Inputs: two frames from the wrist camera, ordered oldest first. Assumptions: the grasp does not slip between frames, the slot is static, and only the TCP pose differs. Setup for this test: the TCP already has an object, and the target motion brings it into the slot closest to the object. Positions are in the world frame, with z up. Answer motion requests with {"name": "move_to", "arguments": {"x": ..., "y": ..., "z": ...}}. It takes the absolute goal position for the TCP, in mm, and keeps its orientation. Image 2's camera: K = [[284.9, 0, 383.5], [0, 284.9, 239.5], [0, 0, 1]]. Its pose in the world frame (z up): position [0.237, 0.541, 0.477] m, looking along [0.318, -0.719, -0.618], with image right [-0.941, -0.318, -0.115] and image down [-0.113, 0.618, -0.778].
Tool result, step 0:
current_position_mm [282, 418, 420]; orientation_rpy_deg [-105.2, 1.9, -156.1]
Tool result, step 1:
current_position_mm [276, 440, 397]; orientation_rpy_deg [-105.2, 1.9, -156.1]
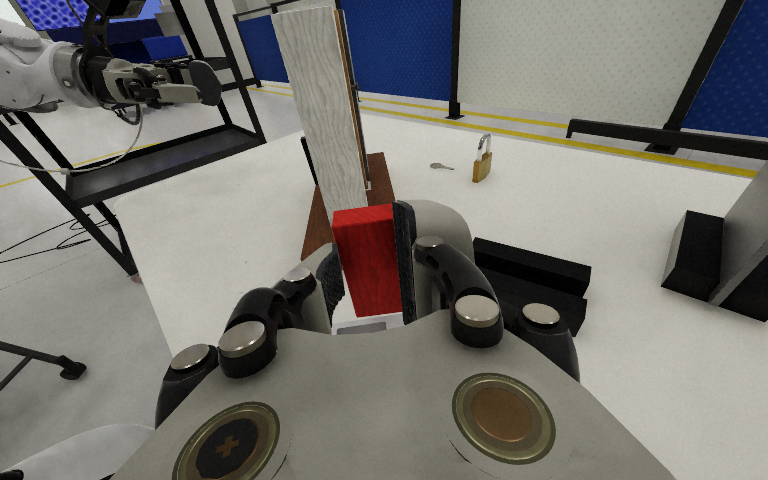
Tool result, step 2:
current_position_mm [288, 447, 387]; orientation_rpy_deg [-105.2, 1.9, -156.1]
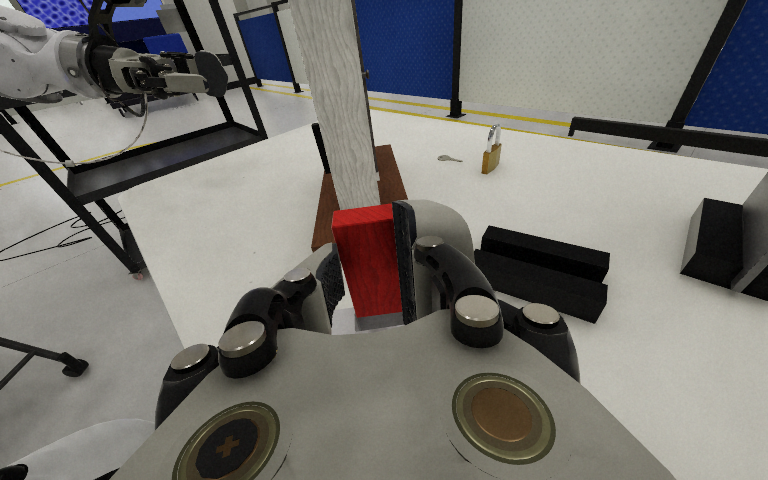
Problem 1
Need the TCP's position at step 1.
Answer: [276, 440, 397]
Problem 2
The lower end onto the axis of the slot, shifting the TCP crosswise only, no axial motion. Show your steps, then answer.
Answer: Now at [288, 447, 387]
Move by [2, -2, 0]
x: 288 + 2 = 290
y: 447 - 2 = 445
z: 387 + 0 = 387
Answer: {"name": "move_to", "arguments": {"x": 290, "y": 445, "z": 387}}
